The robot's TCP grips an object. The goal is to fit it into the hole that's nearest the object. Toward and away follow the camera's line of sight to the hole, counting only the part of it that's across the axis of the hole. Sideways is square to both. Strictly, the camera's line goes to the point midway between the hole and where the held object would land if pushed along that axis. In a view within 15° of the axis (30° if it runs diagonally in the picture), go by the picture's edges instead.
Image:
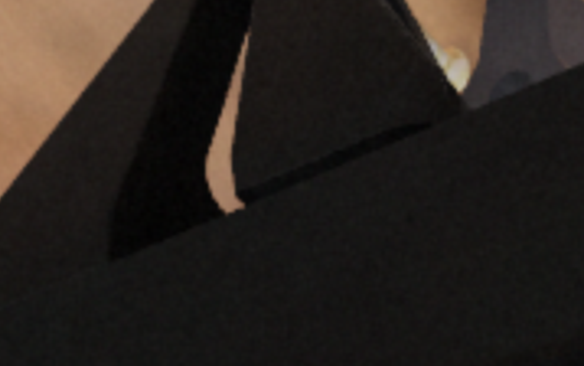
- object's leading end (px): (449, 75)
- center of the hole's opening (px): (510, 96)
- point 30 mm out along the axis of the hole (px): (419, 10)
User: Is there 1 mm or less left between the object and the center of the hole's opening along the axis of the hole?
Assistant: no
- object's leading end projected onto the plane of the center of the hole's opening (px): (480, 103)
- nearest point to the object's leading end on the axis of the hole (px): (480, 67)
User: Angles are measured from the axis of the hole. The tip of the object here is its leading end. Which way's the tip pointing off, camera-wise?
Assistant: Away from the camera.
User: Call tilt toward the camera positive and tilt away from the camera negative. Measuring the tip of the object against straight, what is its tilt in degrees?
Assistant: -11.0°
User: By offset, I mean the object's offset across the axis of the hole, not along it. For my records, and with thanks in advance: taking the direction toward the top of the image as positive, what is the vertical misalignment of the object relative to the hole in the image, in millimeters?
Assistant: -5 mm
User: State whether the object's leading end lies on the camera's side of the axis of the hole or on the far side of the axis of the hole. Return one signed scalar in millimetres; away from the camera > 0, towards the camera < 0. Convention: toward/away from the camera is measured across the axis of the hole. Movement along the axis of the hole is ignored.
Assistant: 4
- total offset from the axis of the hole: 6 mm
